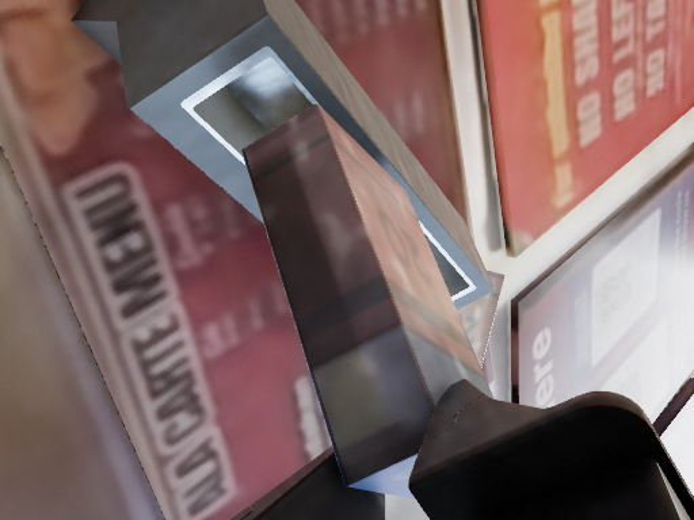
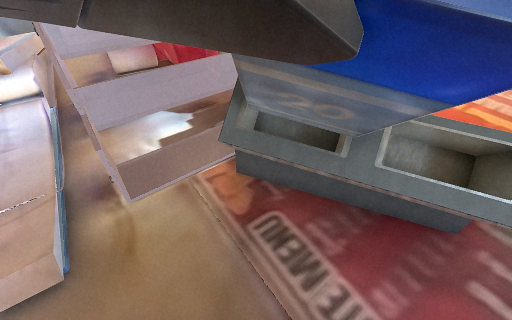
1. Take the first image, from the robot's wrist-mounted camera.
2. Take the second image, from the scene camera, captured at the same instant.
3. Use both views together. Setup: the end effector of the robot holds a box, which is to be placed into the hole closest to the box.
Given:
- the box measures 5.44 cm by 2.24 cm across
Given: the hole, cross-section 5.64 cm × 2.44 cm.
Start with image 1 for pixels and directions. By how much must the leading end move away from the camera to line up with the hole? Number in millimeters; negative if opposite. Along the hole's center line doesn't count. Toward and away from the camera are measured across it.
-2
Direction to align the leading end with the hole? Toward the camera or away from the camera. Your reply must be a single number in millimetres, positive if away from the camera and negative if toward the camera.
-2
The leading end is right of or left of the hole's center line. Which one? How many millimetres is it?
Right, 8 mm
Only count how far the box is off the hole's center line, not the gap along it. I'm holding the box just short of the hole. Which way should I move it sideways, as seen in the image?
Left.
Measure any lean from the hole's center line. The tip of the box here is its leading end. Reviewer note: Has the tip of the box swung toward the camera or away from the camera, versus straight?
The tip has swung 9° toward the camera.
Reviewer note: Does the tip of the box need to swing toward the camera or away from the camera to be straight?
The tip needs to swing 9° away from the camera.
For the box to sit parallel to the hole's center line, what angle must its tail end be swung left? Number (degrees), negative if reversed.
2
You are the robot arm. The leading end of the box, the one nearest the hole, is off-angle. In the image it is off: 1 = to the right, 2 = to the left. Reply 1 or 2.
2
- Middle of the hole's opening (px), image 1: [291, 145]
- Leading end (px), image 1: [330, 172]
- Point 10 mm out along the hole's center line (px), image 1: [298, 171]
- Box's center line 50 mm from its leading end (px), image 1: [392, 336]
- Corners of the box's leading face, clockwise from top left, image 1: [239, 149], [316, 101], [407, 192], [342, 228]
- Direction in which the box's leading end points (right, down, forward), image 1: [-0.30, -0.83, 0.48]
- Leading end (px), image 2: [307, 101]
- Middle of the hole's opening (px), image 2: [294, 118]
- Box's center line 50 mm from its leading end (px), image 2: [339, 50]
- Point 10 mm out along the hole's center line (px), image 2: [294, 113]
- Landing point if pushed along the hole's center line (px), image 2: [306, 108]
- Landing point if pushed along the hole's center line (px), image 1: [320, 142]
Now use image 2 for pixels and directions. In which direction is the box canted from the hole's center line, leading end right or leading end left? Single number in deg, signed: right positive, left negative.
-8
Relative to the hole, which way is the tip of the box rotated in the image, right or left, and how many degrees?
Left, 8 degrees
